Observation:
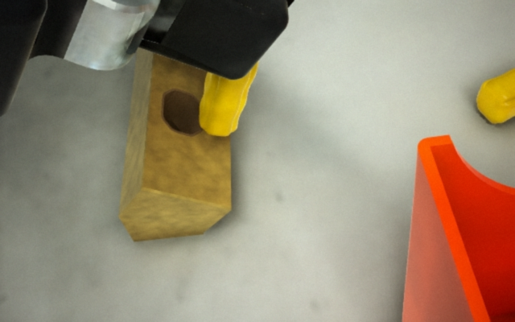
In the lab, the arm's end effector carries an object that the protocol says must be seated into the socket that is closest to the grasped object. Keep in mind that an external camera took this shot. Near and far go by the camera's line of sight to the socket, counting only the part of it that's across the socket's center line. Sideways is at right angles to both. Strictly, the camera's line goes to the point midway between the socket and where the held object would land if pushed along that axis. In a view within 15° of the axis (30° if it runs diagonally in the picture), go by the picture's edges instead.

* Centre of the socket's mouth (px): [182, 112]
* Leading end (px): [216, 121]
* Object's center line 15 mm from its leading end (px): [226, 86]
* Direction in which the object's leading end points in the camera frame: [-0.23, 0.53, 0.82]
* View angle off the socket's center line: 42 degrees
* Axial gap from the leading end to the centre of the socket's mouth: 0.3 cm
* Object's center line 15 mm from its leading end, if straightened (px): [243, 91]
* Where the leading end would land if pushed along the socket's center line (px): [211, 126]

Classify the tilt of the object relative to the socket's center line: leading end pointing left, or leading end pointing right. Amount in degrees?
Right, 16 degrees

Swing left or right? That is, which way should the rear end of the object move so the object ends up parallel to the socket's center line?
Right
